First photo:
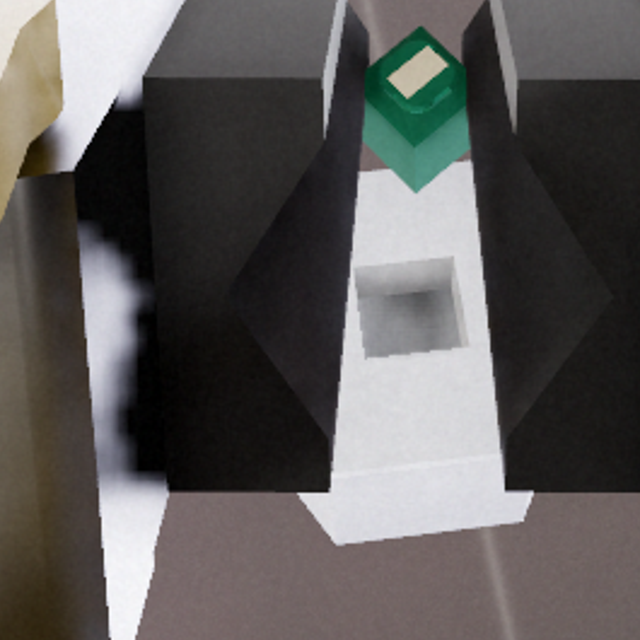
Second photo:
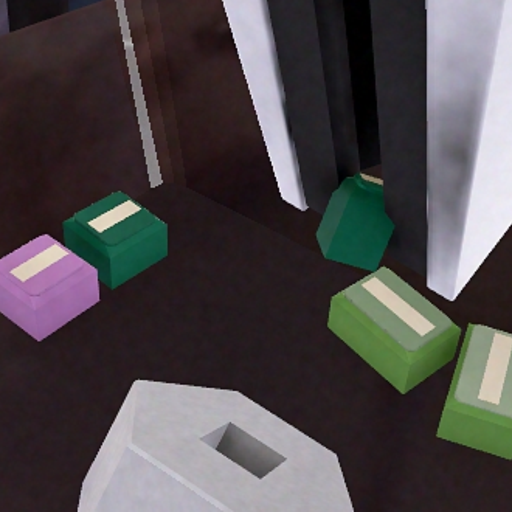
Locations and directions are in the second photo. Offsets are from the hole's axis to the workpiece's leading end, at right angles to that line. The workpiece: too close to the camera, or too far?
Too close

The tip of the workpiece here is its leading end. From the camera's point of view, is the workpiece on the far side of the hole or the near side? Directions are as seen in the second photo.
The near side

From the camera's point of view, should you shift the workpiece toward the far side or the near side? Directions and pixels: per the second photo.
The far side

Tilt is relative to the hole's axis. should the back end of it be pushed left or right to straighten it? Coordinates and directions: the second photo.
right

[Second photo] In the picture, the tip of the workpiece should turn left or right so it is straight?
left

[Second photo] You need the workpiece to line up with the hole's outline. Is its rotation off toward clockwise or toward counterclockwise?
It's off toward counterclockwise.

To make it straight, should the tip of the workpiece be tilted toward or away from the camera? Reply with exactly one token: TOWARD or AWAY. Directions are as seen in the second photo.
TOWARD

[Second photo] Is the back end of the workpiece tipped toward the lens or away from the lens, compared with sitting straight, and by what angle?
Toward the lens, 9°

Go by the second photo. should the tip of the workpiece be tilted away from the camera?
no
